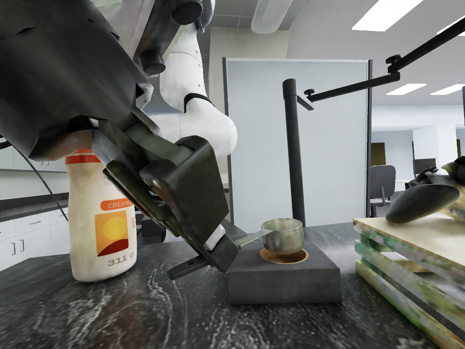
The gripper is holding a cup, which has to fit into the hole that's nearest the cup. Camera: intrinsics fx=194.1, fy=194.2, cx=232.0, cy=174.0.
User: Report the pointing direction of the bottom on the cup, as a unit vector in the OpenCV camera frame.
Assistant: [0.12, 0.99, 0.05]

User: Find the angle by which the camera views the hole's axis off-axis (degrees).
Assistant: 68 degrees

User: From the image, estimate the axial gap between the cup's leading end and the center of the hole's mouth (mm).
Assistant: 7.6 mm

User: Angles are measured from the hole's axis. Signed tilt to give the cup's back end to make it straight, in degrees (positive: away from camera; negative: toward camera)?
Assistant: +4°

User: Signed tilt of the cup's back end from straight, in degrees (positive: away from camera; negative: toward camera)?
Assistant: -4°

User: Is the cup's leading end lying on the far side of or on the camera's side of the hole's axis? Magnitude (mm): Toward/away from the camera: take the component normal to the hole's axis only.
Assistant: Unclear from this view: probably between 4.0 mm to the camera's side and 8.0 mm to the far side. A closer look or another angle would help.

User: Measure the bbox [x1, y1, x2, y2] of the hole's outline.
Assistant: [261, 245, 306, 262]

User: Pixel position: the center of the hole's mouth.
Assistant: (283, 253)

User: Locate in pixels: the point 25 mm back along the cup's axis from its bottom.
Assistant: (281, 222)

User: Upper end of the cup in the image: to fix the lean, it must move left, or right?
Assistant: right

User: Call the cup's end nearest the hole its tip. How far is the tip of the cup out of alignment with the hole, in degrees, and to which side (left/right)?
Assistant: 2 degrees, right

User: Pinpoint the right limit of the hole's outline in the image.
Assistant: (306, 253)

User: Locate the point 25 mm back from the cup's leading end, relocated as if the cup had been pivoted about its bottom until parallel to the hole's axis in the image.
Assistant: (281, 222)

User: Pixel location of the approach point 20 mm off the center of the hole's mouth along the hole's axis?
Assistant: (282, 234)

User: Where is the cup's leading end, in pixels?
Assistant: (283, 245)

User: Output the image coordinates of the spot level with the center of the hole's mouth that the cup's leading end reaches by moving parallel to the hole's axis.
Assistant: (284, 253)
